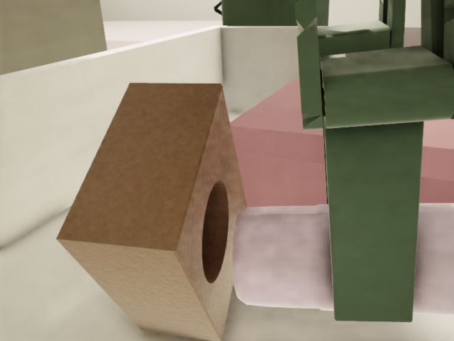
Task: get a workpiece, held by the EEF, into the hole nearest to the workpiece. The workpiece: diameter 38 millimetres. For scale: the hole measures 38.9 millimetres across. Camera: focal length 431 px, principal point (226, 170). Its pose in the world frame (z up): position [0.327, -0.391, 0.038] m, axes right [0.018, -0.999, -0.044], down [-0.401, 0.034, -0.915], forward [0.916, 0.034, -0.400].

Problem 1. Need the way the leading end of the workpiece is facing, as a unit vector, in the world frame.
[0.15, 0.99, -0.06]
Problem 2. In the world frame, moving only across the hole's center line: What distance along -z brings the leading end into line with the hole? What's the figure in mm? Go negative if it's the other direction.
-8.8
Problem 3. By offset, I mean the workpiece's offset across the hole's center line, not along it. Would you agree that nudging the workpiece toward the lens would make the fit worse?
No
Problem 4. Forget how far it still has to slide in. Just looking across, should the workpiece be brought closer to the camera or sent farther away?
closer
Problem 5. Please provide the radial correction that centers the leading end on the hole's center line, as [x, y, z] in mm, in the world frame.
[1.5, -0.3, 8.8]
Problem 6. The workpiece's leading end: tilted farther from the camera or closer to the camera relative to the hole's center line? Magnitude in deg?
1° closer
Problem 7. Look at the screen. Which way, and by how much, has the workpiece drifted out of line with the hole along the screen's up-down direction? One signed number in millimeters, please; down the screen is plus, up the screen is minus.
+8.2 mm
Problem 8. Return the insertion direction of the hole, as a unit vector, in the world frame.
[0.22, 0.98, 0.00]
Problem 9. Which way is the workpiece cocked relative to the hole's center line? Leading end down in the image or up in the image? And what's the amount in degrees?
5° down
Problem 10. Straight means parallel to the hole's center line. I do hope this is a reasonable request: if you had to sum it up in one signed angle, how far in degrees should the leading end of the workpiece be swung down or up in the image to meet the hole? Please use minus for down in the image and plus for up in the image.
+5°
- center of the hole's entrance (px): (216, 231)
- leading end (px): (240, 255)
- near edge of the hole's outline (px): (202, 228)
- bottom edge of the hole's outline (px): (211, 283)
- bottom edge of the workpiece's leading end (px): (240, 301)
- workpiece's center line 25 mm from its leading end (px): (306, 255)
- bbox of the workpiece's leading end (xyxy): [232, 210, 247, 301]
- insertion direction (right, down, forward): [-0.97, -0.05, 0.23]
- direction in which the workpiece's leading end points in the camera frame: [-0.98, 0.03, 0.20]
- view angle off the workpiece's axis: 80°
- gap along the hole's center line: 9.2 mm
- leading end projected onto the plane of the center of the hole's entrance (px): (217, 252)
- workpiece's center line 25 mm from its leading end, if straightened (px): (306, 261)
